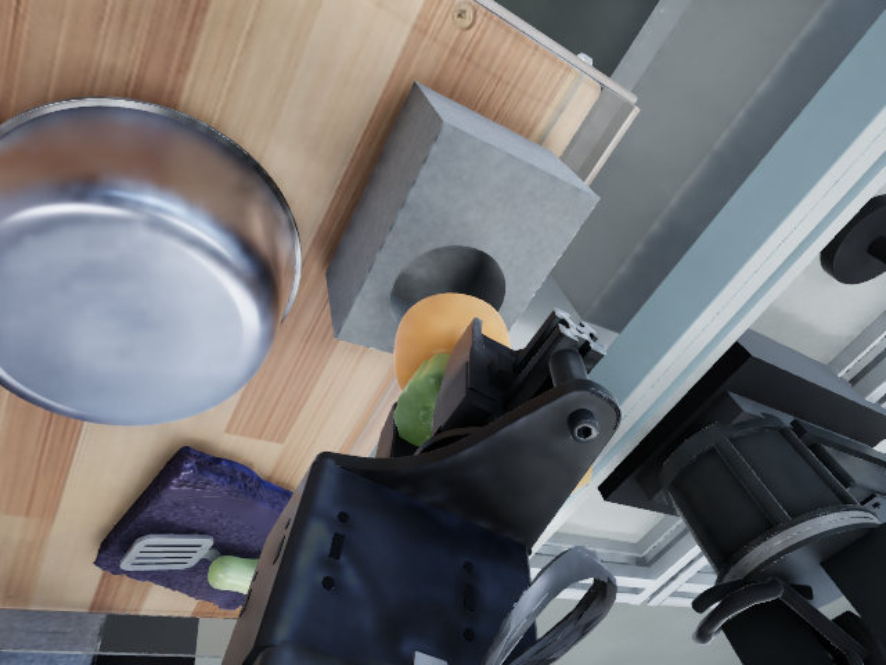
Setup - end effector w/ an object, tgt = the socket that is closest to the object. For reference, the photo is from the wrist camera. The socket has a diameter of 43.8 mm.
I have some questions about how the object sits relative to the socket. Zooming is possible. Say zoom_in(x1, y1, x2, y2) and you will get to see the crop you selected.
zoom_in(310, 180, 540, 410)
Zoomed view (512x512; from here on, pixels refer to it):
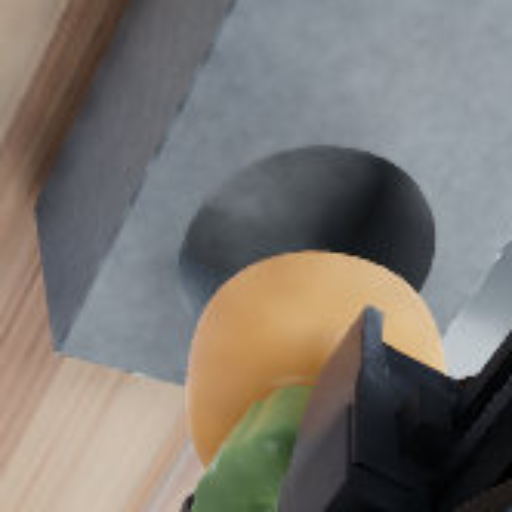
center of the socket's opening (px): [309, 260]
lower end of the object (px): [316, 355]
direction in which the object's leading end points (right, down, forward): [0.01, -0.52, 0.85]
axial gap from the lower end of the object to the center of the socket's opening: 2.2 cm
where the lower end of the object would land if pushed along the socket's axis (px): [284, 273]
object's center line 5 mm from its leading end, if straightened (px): [324, 375]
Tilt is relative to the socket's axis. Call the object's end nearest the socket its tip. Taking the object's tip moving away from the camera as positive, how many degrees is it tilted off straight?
11°
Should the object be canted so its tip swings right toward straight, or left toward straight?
Left
